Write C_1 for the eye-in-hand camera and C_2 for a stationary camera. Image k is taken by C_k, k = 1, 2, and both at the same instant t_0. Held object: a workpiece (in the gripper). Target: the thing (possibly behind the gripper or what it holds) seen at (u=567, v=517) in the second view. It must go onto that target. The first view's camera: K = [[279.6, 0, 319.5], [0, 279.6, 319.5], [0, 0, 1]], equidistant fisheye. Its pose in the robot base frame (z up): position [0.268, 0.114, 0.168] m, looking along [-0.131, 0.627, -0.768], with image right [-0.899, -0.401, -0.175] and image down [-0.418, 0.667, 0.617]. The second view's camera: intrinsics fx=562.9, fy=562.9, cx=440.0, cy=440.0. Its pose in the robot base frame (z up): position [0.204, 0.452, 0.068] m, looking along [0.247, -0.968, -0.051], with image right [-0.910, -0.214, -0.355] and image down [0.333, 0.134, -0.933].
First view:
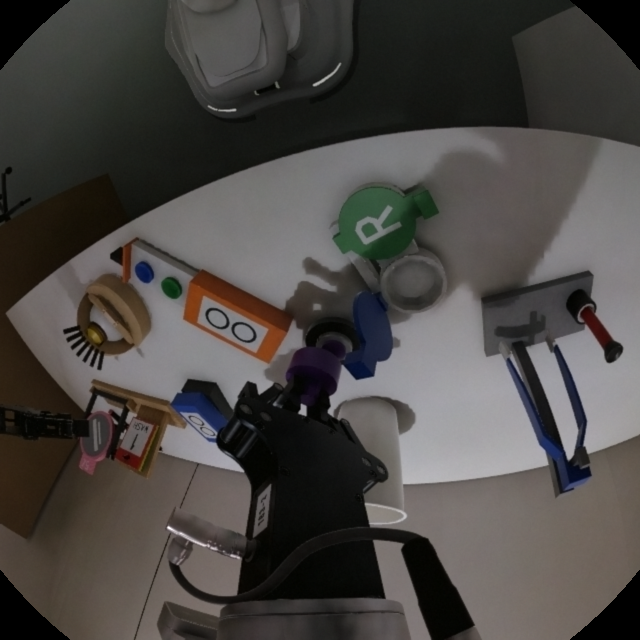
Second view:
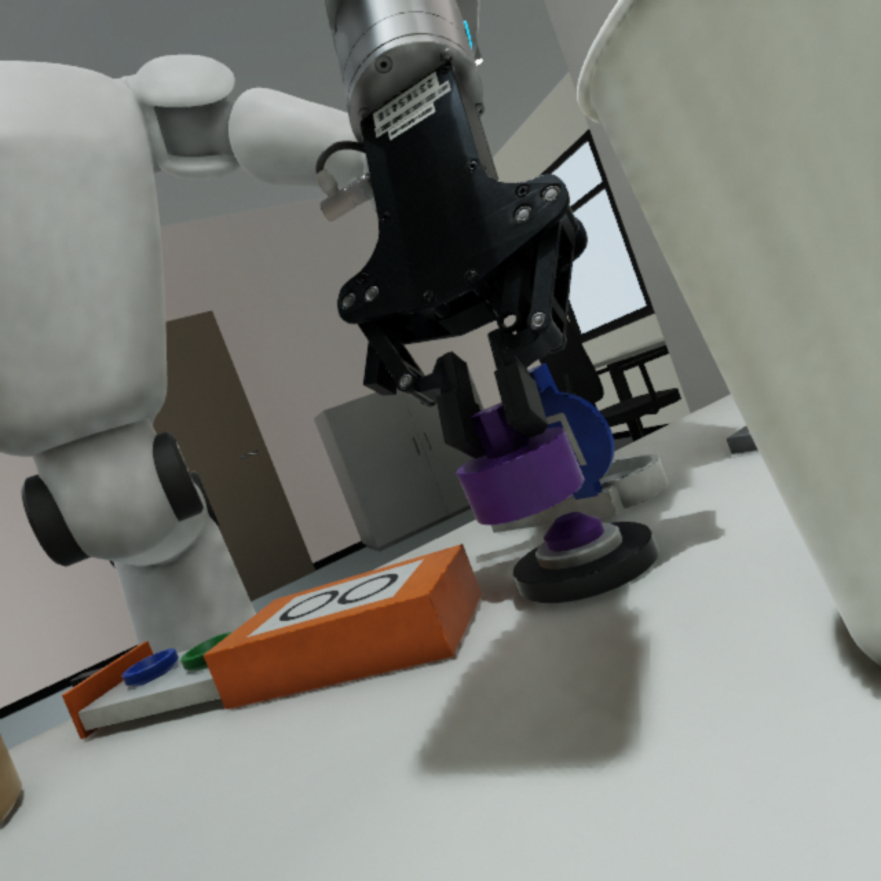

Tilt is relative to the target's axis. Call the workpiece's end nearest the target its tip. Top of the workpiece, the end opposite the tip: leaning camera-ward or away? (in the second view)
Camera-ward
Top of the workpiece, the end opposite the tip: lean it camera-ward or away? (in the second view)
Away
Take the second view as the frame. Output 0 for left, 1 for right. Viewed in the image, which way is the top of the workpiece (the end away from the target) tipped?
0
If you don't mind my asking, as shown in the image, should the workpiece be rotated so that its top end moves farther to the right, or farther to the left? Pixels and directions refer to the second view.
Its top end should move 2° farther to the right.
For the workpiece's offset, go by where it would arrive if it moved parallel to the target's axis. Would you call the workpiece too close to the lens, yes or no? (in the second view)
Yes
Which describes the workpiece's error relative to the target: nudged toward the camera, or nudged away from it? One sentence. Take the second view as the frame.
It's nudged toward the camera.
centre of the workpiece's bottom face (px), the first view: (316, 364)
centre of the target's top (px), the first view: (332, 356)
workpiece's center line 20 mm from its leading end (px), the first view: (310, 385)
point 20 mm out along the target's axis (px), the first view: (328, 375)
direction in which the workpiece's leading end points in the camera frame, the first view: [0.22, -0.64, 0.73]
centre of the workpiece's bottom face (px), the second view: (529, 499)
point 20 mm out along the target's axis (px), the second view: (546, 461)
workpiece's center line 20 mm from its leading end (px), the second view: (506, 444)
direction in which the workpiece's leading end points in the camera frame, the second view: [0.39, 0.91, 0.10]
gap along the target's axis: 10.5 mm
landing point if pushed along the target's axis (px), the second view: (540, 528)
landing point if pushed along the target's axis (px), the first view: (319, 354)
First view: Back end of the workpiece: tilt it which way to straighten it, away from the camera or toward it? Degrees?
Toward the camera, 3°
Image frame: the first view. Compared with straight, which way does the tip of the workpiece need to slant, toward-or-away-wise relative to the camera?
Away from the camera
